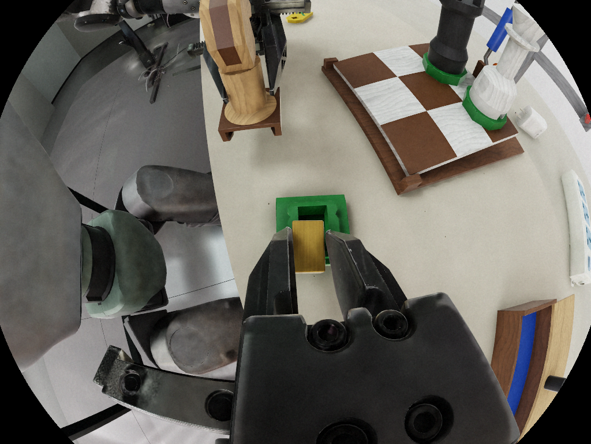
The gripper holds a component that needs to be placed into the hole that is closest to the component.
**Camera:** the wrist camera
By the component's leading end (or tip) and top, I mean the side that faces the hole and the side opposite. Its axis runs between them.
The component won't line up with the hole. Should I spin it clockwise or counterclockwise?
Spin it 2.0° counterclockwise.
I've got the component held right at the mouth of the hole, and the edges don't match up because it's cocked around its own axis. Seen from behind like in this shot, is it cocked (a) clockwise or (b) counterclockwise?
a
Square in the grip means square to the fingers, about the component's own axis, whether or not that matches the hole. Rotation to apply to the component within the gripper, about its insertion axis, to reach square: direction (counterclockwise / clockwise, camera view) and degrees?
counterclockwise, 2.6°
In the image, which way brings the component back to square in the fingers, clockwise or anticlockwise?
anticlockwise
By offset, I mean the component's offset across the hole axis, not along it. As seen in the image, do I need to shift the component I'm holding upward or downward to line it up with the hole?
upward
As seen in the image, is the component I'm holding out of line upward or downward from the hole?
downward
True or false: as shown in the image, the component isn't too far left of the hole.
False
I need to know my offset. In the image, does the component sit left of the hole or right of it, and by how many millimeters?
Left of it, 4.2 mm
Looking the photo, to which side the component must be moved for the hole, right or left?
Right
